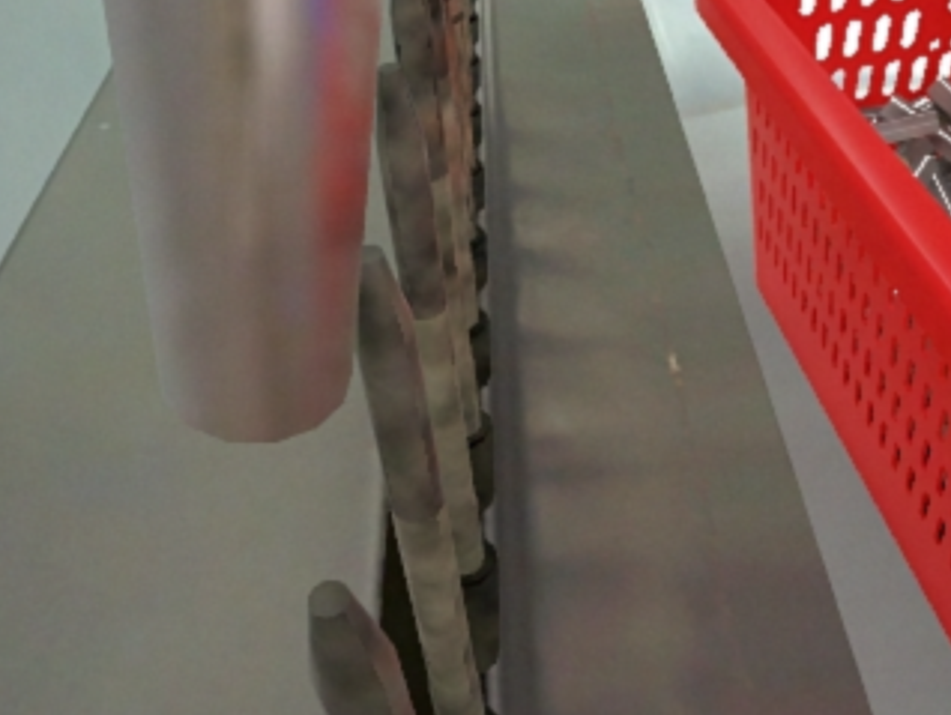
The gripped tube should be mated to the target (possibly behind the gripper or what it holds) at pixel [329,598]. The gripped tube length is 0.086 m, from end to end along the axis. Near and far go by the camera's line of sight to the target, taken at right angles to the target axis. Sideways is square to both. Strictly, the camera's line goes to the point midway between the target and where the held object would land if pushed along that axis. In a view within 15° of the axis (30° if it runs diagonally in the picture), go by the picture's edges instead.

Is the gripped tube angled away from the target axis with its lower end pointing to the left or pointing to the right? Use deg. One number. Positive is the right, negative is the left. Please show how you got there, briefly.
Lower end at (256, 369)
20 mm back along its center line: (246, 75)
If it were straight, that would be at (151, 68)
The difference has a component of 86.8 px to the right
At about 21.3 px/mm, that's 86.8 / 21.3 = 4.1 mm
Its top leans asin(4.1 / 20) = 12° that way, so its lower end points to the left
Final answer: -12
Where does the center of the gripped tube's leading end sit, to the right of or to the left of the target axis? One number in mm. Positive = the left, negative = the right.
-0.6
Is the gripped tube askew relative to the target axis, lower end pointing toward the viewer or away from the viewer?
away
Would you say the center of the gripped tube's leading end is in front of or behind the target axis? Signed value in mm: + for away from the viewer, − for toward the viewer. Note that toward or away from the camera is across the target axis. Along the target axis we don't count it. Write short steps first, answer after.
Lower end at (256, 369), target at (329, 598)
Gap along the axis ≈ 31.3 mm
Pushed straight on, it lands at (345, 623)
Its miss has a component of 29.7 px toward the viewer
Scale that way ≈ 9.55 px/mm
Offset = 29.7 / 9.55 = 3.1 mm
Final answer: -3.1
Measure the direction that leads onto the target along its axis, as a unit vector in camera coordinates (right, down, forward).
[0.13, 0.69, 0.72]
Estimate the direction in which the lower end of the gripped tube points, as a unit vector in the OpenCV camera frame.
[-0.11, 0.66, 0.74]
